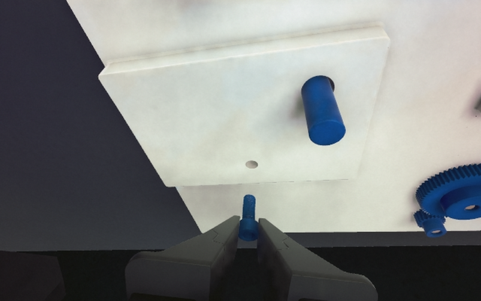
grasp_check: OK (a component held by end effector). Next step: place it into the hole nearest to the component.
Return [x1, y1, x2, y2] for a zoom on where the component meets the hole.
[200, 130, 320, 250]
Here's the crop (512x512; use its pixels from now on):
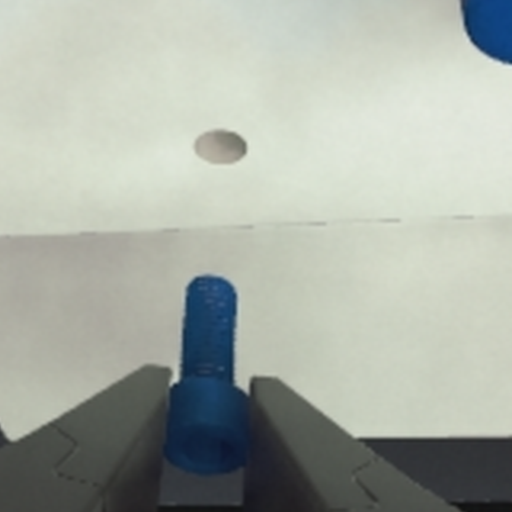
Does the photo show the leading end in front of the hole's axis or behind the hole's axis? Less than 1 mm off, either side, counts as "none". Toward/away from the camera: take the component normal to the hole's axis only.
behind
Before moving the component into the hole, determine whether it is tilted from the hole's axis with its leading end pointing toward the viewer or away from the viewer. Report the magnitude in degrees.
8 degrees away
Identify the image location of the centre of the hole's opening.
(220, 148)
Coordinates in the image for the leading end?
(211, 291)
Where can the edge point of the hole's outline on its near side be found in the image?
(221, 130)
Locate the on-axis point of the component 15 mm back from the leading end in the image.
(209, 372)
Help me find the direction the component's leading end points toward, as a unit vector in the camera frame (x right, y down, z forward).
[0.06, -0.63, 0.78]
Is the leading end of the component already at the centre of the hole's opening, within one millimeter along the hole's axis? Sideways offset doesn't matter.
no
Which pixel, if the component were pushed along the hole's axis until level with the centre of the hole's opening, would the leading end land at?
(219, 155)
